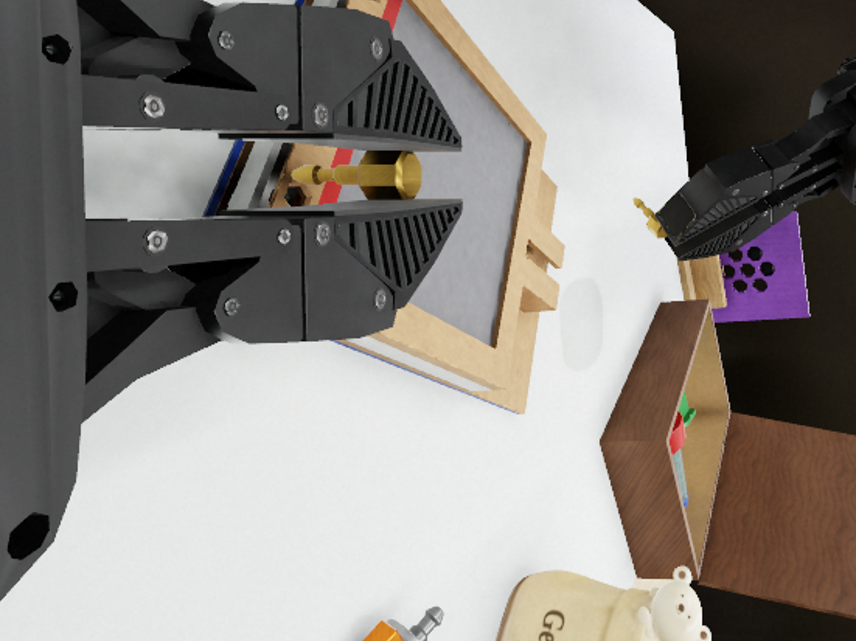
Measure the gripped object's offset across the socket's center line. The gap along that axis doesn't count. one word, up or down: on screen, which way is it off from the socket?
up

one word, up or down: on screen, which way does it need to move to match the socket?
down

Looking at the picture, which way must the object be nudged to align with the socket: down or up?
Down

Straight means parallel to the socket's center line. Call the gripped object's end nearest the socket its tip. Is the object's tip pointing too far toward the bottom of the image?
No

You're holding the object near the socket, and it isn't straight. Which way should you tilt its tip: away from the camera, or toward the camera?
away

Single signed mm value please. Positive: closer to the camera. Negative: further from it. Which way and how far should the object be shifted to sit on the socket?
-1.6

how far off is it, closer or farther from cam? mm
closer, 1.6 mm

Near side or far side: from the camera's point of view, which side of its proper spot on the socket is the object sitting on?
Near side
